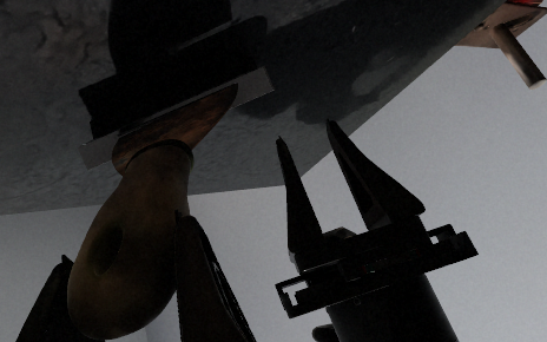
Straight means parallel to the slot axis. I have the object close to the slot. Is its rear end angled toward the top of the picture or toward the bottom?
Bottom

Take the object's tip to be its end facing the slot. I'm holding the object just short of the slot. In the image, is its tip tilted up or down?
Up

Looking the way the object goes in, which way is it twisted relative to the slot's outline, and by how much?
Counterclockwise, 2°
